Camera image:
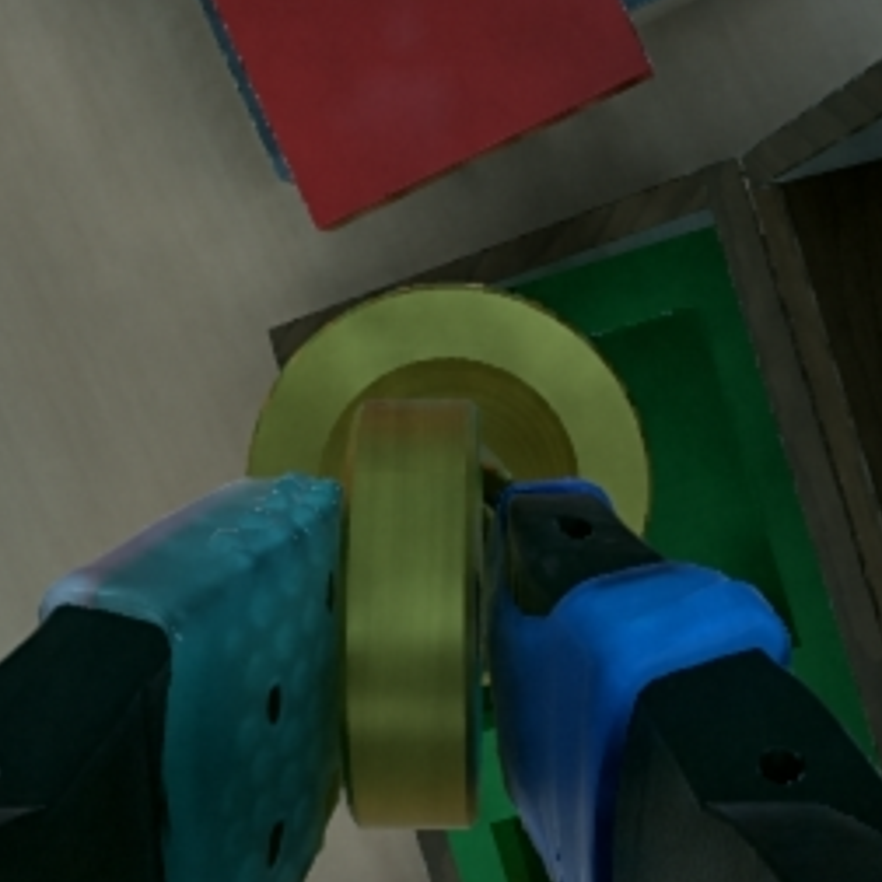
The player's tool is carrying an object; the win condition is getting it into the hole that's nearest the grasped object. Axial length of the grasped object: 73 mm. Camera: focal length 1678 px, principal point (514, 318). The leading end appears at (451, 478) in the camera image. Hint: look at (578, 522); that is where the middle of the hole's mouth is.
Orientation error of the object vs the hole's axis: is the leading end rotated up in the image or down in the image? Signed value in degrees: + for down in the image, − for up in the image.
-3
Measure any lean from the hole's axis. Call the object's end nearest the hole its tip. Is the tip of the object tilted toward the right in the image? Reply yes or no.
no
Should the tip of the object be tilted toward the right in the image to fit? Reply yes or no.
yes
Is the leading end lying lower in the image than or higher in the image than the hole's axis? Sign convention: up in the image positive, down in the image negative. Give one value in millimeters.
9
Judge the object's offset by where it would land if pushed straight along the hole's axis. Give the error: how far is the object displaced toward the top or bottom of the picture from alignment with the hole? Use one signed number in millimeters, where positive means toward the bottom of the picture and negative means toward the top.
-9 mm
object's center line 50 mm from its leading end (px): (425, 581)
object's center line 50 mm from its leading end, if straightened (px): (320, 550)
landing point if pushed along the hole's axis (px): (506, 448)
